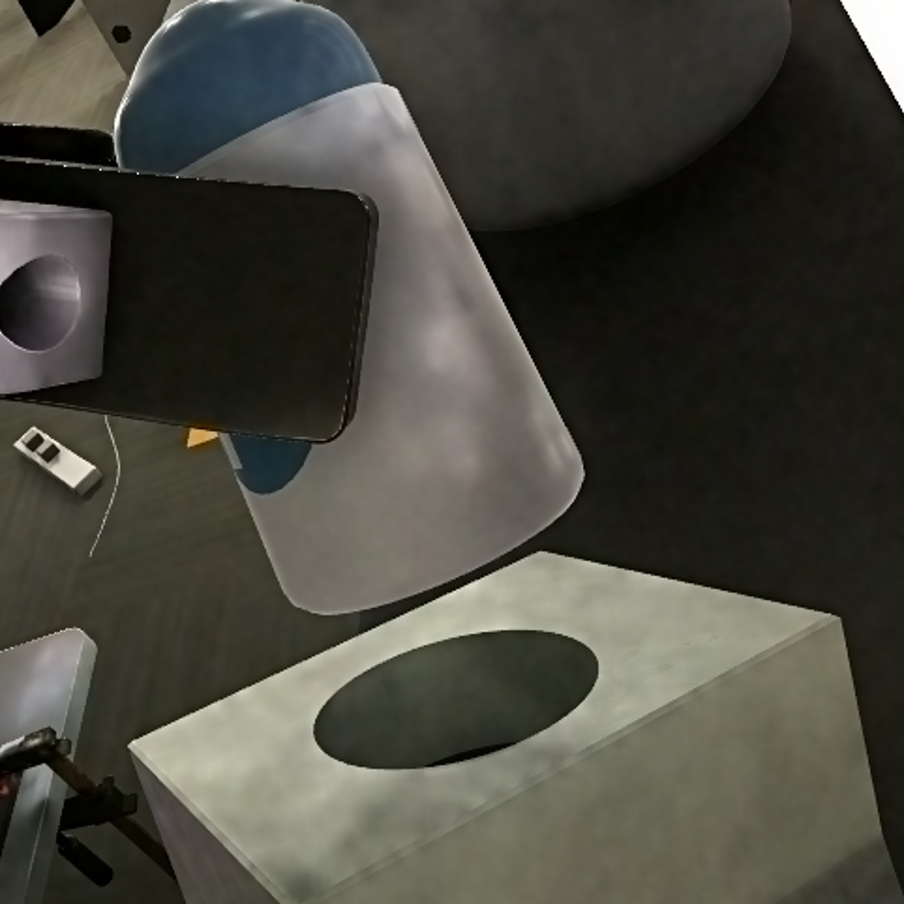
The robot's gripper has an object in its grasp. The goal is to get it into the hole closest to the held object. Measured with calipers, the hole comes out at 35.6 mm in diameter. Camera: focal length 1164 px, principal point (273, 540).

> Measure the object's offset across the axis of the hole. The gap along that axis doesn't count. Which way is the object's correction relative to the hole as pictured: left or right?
Left

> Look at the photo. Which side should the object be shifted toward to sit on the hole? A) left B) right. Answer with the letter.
A

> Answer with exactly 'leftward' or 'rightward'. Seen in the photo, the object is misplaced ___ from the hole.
rightward

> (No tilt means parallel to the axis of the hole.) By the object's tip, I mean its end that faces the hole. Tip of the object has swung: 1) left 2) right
2

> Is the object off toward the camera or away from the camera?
toward the camera

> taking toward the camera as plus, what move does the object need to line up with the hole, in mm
-10.6 mm

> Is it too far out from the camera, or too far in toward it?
Too far in toward the camera, 10.6 mm.

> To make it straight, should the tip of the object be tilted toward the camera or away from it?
The tip should be tilted 3° away from the camera.

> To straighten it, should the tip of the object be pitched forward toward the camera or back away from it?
The tip should be pitched back away from the camera.
